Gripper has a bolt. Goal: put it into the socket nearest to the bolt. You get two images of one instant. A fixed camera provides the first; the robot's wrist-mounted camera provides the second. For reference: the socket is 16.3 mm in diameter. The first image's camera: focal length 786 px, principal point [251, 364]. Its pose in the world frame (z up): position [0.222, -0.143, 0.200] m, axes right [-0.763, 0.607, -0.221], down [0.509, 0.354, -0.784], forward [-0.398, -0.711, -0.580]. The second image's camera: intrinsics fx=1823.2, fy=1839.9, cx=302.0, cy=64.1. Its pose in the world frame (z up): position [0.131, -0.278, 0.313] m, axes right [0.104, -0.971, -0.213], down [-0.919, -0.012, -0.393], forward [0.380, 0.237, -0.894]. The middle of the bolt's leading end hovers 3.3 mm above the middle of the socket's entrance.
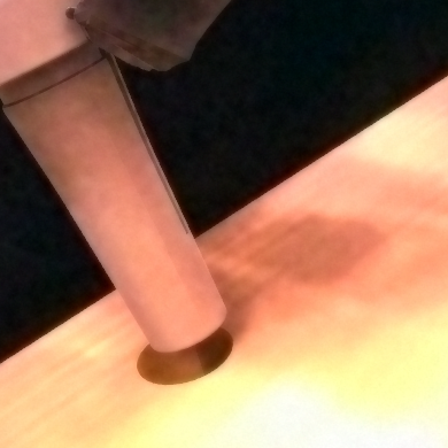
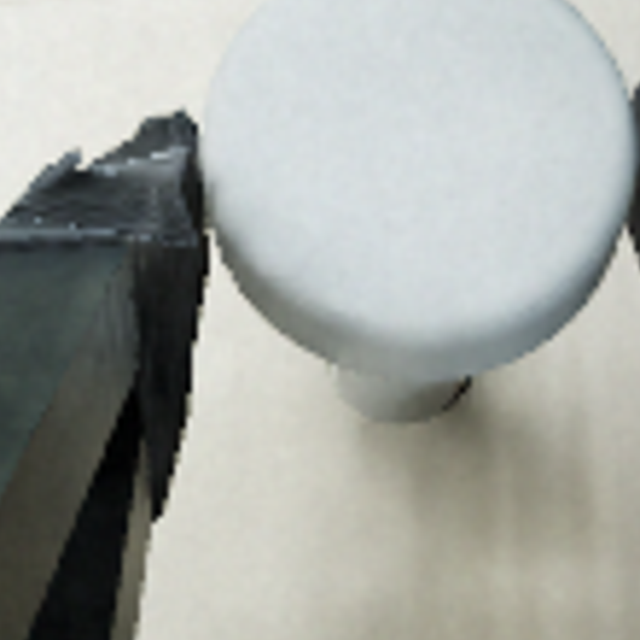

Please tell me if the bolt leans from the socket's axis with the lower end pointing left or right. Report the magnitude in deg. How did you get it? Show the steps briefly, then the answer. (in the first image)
Lower end at [189, 328]
50 mm back along its center line: [28, 27]
If it were straight, that would be at [85, 10]
The difference has a component of 59.9 px left
At about 7.68 px/mm, that's 59.9 / 7.68 = 7.8 mm
Its upper end leans asin(7.8 / 50) = 9° that way, so its lower end points right
Answer: 9 degrees right

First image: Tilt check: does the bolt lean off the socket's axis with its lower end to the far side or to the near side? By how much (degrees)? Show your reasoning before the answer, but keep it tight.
If it were straight, the bolt would be seen about 58° from end-on
It's seen about 67° from end-on
Its upper end leans 67 - 58 = 9° to the far side, so its lower end points to the near side
Answer: 9 degrees to the near side

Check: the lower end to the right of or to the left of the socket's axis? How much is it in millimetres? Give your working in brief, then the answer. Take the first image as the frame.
Lower end at [189, 328], socket at [184, 352]
Gap along the axis ≈ 3.3 mm
Pushed straight in, it lands at [195, 345]
Its miss has a component of 12.4 px right
Scale that way ≈ 6.04 px/mm
Offset = 12.4 / 6.04 = 2.1 mm
Answer: 2.1 mm right

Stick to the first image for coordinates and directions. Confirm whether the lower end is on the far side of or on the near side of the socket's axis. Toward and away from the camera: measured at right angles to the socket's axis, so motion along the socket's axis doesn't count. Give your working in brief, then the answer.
The first image: lower end at [189, 328], socket at [184, 352]
The second image: lower end at [397, 360], socket at [402, 346]
Let g be the gap along the axis, d the offset away from the first image's camera, and s the offset to the right in the first image
s ≈ 2.1 mm
In the first image it looks 3.5 mm out along the axis: 0.84 g + 0.55 d - 0.01 s = 3.5
In the second image it looks -1.0 mm out along the axis: 0.3 g - 0.83 d - 0.46 s = -1.0
Solving: g = 3.4 mm, d = 1.3 mm
Answer: Far side

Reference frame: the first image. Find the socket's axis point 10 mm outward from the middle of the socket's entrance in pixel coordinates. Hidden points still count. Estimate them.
[167, 302]

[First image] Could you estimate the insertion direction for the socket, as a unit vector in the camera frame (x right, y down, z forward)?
[0.22, 0.78, 0.58]

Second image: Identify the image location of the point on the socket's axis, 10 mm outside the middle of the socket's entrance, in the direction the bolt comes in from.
[385, 320]

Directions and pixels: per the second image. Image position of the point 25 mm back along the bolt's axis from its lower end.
[406, 272]

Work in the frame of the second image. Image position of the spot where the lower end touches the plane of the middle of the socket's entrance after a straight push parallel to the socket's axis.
[403, 368]
